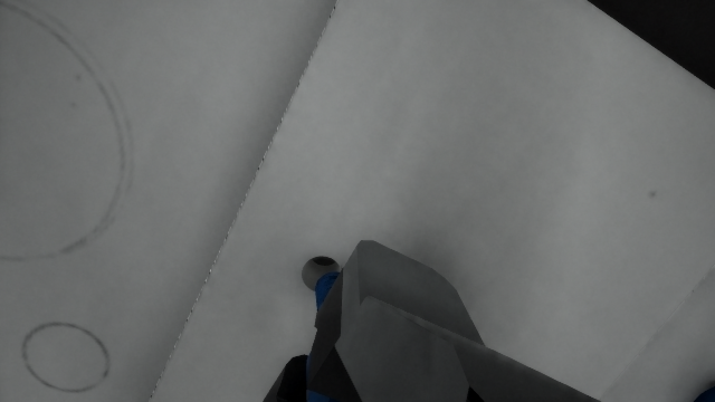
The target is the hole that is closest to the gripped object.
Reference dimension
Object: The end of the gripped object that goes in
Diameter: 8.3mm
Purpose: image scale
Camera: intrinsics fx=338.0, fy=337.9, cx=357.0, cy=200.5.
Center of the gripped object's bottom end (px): (333, 286)

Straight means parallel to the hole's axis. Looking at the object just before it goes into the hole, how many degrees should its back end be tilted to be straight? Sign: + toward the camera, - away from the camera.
+7°

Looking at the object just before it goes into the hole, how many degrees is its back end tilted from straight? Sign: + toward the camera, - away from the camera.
-7°

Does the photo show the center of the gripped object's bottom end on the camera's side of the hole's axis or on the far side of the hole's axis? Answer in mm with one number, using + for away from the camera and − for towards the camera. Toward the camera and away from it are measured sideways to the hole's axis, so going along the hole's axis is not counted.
1.3

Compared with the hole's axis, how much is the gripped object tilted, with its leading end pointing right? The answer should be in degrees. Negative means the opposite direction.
-8
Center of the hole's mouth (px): (321, 274)
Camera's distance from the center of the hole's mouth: 8.0 cm
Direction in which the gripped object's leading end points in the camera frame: [-0.16, -0.38, 0.91]
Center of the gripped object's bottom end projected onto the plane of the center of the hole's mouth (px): (333, 281)
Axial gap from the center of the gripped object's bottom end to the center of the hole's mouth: 2.4 mm
